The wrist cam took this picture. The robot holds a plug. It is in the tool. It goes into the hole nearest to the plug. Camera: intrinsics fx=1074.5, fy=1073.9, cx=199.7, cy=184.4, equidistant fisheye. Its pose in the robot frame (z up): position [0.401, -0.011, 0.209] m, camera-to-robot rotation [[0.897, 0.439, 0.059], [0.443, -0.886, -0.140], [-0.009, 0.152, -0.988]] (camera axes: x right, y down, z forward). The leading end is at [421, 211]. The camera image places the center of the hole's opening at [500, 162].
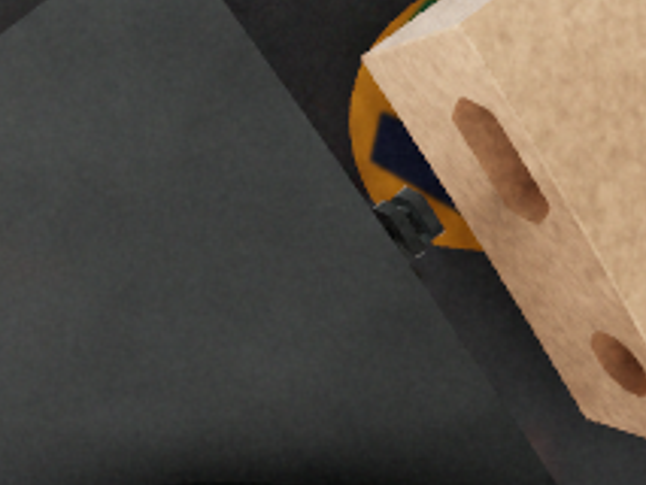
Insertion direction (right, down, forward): [0.79, -0.58, 0.19]
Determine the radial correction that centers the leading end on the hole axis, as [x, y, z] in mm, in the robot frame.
[1.3, 0.0, 2.3]
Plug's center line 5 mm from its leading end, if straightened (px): [399, 229]
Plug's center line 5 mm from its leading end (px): [399, 229]
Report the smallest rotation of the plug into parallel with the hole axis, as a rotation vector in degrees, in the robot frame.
[0, 0, 0]
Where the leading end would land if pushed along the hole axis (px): [490, 156]
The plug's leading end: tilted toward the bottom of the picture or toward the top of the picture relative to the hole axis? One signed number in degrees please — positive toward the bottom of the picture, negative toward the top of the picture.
-1
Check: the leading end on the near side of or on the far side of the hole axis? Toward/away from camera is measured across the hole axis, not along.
Far side
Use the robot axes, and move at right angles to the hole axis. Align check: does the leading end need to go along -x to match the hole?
No
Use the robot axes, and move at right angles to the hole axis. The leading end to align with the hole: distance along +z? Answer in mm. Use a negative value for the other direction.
+2.3
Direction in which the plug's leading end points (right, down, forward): [0.79, -0.58, 0.20]
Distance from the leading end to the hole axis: 2.6 mm
